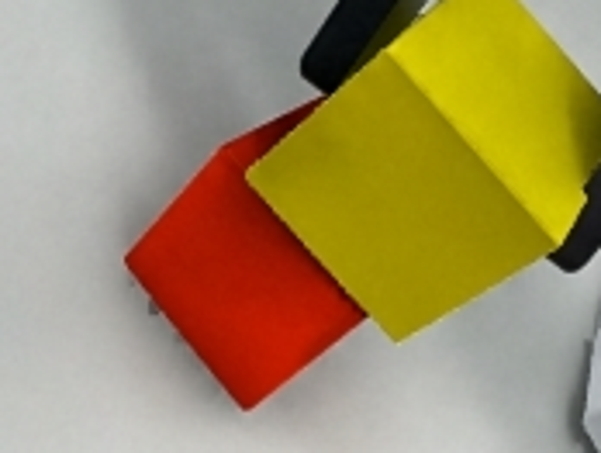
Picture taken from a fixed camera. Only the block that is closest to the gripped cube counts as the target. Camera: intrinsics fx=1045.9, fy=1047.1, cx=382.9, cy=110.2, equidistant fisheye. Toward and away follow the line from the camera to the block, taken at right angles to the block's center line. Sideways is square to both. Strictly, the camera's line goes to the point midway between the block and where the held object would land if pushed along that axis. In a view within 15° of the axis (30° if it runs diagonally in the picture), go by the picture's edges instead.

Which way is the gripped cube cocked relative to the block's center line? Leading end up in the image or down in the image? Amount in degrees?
3° up
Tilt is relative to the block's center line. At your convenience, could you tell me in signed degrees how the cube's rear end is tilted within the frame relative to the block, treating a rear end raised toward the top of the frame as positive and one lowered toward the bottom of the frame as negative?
-3°
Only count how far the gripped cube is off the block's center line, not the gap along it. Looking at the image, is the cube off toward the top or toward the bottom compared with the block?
It's off toward the bottom of the image.
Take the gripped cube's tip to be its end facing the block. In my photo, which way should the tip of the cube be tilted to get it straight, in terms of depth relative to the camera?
Toward the camera
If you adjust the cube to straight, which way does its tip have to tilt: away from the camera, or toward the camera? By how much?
Toward the camera, 5 degrees
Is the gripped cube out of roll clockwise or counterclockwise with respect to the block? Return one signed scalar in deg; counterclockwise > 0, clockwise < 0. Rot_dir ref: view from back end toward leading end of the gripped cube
8
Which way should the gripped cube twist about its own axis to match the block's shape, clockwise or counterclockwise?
clockwise
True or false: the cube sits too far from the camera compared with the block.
False
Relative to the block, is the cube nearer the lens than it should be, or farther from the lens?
Nearer
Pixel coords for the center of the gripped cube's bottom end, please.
[371, 203]
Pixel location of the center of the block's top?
[349, 192]
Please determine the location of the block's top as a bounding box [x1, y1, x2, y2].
[221, 85, 460, 321]
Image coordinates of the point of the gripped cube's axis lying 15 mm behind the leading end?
[442, 150]
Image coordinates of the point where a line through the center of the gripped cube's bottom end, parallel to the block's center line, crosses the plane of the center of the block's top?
[358, 215]
